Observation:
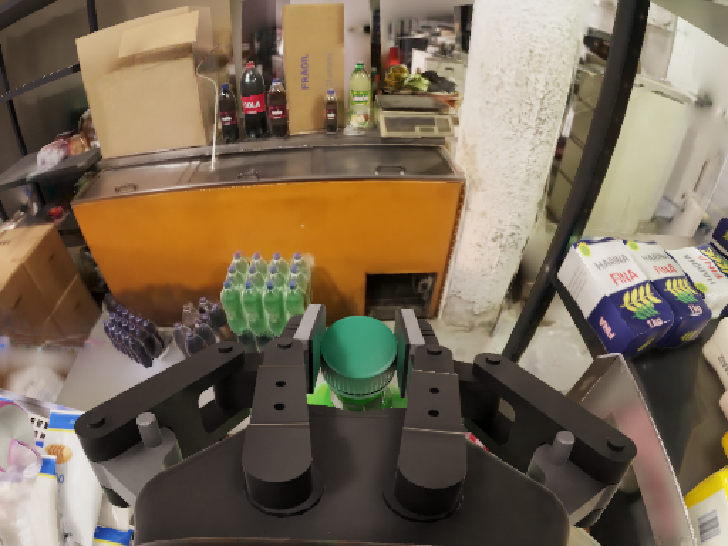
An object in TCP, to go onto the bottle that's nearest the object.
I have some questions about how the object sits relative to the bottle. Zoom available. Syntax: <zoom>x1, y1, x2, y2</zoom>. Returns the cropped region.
<zoom>300, 290, 450, 440</zoom>
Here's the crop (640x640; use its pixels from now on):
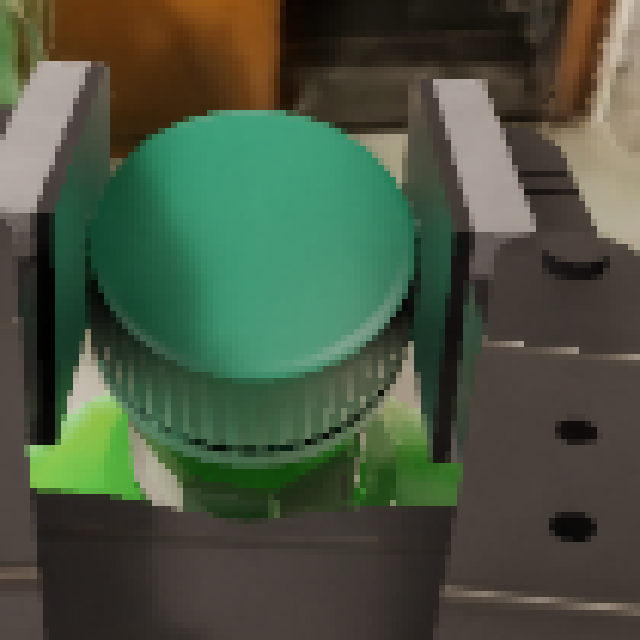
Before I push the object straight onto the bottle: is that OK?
Not yet. Swing the object's rear end 4° to the far side, pivoting on its bottom. Then guide it straight on.
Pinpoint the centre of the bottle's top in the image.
(251, 397)
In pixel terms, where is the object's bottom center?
(249, 324)
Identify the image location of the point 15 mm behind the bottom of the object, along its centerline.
(253, 241)
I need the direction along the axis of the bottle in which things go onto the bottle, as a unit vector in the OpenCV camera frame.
[-0.02, 0.76, 0.65]
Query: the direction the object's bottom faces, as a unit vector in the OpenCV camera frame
[-0.03, 0.71, 0.70]
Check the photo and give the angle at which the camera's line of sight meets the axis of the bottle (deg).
32°
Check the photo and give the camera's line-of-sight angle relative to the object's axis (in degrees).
31°
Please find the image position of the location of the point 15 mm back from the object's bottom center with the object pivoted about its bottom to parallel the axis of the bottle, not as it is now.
(251, 230)
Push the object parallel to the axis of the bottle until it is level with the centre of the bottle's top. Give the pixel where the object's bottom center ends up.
(248, 394)
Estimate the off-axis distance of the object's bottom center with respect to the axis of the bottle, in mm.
0.5 mm
